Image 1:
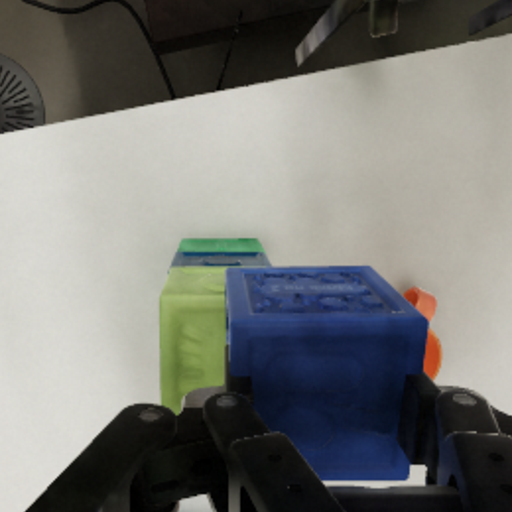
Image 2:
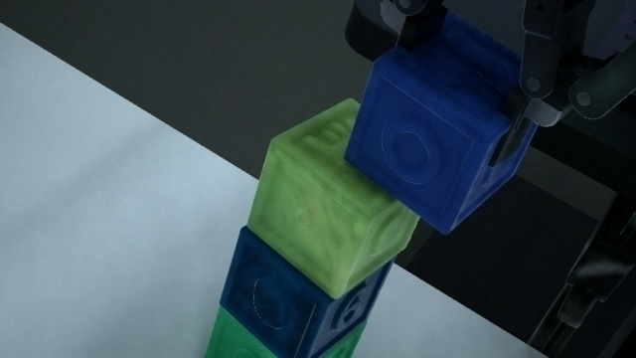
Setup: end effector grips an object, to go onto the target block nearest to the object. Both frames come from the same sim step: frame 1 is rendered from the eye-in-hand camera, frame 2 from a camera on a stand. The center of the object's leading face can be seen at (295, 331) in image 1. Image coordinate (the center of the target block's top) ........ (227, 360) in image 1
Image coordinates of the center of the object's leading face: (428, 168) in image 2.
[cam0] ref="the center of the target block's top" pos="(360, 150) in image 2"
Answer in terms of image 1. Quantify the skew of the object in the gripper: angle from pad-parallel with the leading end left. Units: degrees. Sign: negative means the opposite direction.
0.0

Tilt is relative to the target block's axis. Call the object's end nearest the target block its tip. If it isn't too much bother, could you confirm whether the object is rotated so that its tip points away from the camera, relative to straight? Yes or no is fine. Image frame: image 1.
No

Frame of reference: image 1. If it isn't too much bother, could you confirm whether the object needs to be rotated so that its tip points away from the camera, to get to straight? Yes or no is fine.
Yes

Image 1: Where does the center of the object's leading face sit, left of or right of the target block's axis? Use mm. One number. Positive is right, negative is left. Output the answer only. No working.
28.7

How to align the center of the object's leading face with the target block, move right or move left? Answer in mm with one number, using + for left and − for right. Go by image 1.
28.7

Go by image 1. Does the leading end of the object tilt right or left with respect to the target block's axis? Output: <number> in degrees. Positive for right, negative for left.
1.1

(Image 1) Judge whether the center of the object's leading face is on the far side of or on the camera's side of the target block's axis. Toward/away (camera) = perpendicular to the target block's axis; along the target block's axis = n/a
camera's side

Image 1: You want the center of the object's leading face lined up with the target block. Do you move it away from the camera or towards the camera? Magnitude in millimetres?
6.4 mm away
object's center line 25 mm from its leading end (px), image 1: (306, 361)
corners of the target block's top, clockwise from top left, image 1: (157, 296), (298, 296), (292, 420), (161, 419)
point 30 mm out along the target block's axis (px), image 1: (229, 394)
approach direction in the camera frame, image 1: [0.02, -0.27, 0.96]
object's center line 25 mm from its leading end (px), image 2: (446, 124)
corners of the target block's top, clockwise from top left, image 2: (271, 136), (350, 94), (445, 163), (371, 215)
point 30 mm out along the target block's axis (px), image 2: (381, 95)
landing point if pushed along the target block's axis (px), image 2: (426, 174)
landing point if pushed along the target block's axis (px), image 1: (294, 328)
